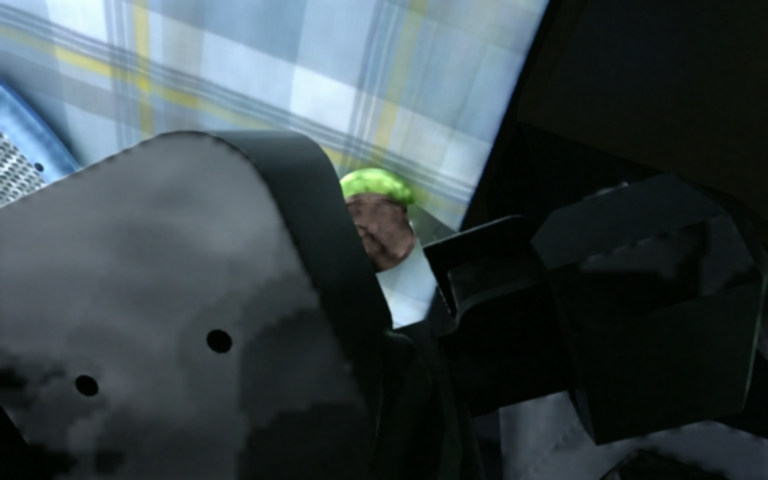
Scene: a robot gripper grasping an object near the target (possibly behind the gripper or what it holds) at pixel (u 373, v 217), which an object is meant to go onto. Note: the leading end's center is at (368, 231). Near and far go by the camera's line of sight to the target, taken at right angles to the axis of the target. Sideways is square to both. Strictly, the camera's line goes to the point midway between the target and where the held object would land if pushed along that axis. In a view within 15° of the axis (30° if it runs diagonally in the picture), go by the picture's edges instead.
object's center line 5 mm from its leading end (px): (368, 237)
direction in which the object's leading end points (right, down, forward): [-0.01, -0.53, 0.85]
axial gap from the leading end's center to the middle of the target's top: 6.2 mm
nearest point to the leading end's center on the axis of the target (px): (370, 224)
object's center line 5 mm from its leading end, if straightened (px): (366, 237)
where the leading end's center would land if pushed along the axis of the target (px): (371, 225)

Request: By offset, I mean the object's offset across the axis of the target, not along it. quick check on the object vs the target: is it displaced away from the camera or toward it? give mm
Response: away from the camera, 4.0 mm

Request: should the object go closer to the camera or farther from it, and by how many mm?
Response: closer to the camera, 4.0 mm

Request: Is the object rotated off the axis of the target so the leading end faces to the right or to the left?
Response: left

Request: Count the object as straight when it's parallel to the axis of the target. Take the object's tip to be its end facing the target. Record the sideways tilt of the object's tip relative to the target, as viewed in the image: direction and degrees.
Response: Left, 11°
